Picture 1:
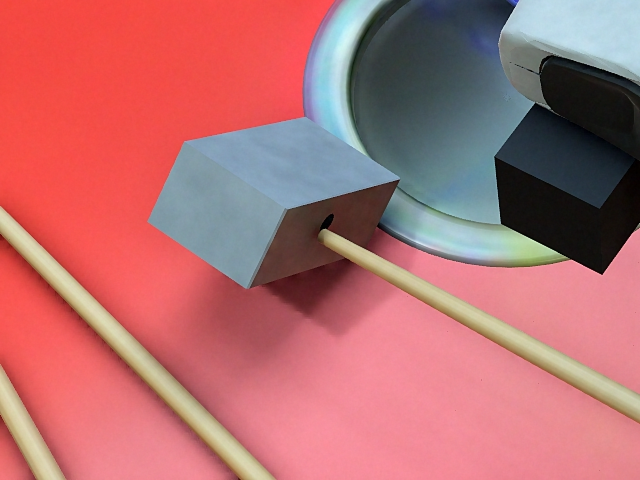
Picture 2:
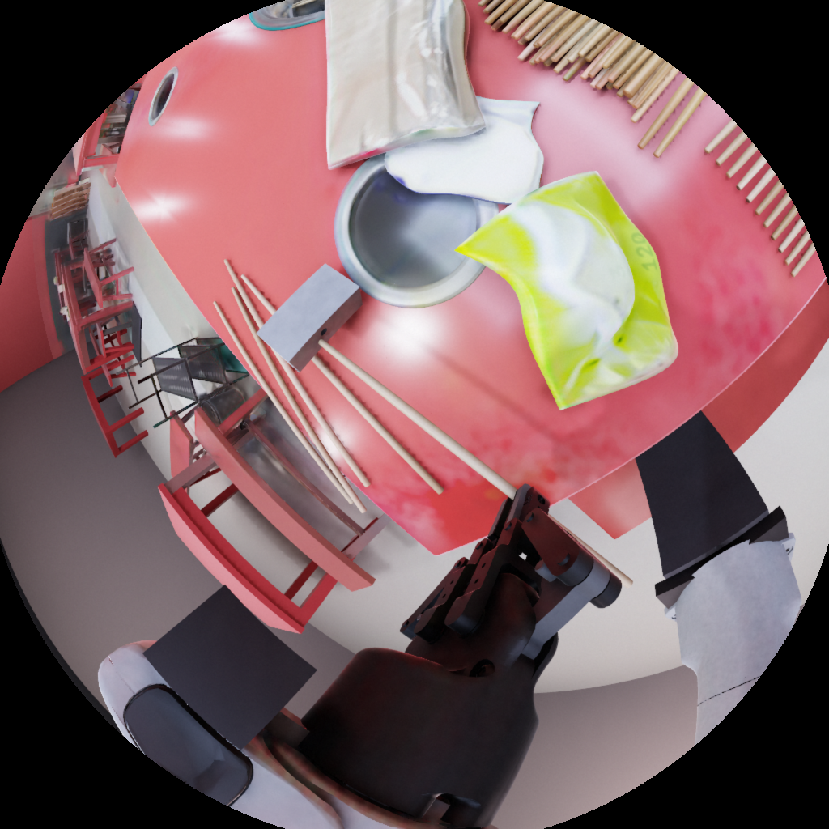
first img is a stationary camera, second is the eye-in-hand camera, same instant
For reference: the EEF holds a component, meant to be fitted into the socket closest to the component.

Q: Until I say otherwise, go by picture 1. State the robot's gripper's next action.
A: Tilt the component's tail end 5° down in the image, pivoting on its leading end. Move the component 3.6 mm up in the image and 5.6 mm farther from the camera. Then push it straight in.
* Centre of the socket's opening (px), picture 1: [326, 223]
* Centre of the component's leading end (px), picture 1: [320, 234]
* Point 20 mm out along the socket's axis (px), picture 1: [383, 260]
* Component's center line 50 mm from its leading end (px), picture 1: [470, 316]
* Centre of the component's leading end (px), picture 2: [320, 341]
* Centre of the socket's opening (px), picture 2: [323, 331]
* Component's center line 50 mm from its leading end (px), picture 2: [373, 382]
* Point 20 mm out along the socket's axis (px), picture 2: [344, 348]
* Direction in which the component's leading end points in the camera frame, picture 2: [-0.78, -0.61, 0.12]
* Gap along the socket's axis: 2.2 mm
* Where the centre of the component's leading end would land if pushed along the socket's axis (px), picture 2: [317, 339]
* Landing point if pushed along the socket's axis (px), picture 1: [314, 230]

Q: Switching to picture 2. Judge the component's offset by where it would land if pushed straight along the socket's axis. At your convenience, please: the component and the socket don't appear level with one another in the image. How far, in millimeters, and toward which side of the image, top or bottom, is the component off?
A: Toward the bottom, 6.7 mm

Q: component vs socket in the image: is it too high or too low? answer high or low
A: low

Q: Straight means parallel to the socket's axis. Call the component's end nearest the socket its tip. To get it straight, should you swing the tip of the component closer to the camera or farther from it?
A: closer

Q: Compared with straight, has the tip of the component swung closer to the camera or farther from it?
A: farther

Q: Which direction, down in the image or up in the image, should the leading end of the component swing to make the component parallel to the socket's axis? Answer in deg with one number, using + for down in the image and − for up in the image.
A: -1
